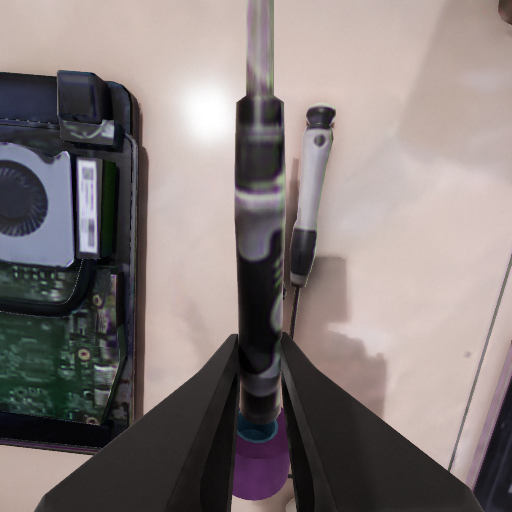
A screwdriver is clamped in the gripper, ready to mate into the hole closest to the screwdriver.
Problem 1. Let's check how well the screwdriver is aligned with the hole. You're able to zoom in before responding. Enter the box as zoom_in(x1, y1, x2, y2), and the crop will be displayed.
zoom_in(150, 250, 410, 510)
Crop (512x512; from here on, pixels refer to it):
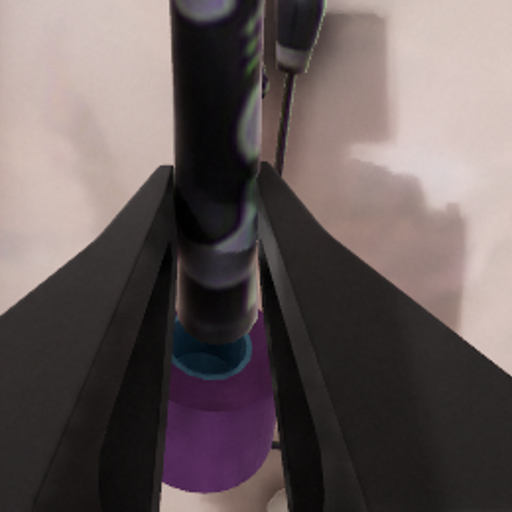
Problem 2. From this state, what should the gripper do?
Swing the screwdriver's back end 5 degrees to the right and 17 degrees away from the viewer, pivoting on its leading end. Shift the screwdriver 1 mm to the left and 9 mm away from the viewer. Then guide it straight in.
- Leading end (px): [217, 307]
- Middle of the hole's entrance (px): [207, 341]
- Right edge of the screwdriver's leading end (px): [258, 312]
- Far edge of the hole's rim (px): [211, 312]
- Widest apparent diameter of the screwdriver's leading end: 82 px
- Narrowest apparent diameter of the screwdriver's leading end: 76 px
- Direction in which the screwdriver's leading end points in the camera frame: [0.01, 0.89, 0.45]
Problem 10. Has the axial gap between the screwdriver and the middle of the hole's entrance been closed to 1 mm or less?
No
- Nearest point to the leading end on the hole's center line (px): [215, 280]
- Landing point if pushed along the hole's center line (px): [209, 371]
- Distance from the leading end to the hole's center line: 9 mm
